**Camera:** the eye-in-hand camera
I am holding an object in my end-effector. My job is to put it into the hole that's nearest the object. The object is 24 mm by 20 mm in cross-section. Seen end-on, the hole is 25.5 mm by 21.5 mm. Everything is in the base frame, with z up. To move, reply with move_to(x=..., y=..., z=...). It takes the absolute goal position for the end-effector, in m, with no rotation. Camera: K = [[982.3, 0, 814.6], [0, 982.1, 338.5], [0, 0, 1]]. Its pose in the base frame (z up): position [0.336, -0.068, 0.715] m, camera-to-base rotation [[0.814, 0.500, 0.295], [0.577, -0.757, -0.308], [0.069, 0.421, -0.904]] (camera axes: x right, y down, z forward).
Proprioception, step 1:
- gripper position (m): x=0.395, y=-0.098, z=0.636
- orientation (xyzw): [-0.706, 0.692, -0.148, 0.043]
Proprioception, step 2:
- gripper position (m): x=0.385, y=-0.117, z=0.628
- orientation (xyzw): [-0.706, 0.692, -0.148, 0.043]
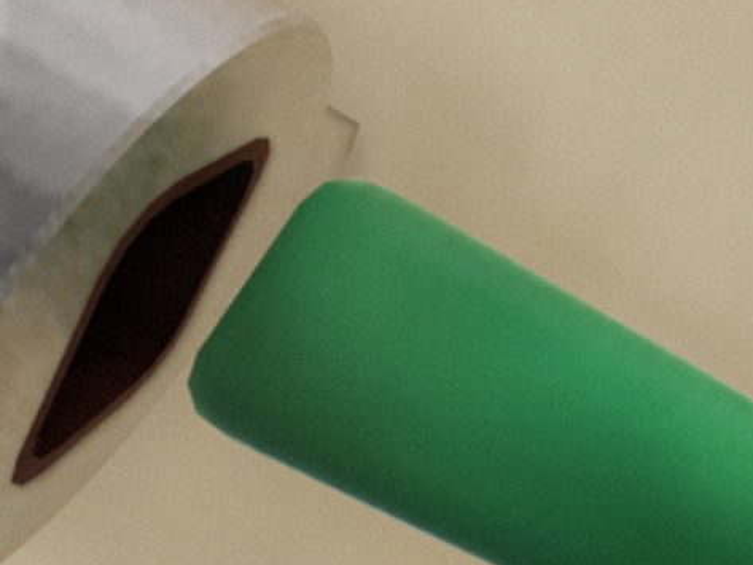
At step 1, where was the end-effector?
x=0.395, y=-0.098, z=0.636
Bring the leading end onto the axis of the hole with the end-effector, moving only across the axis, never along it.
move_to(x=0.385, y=-0.122, z=0.631)
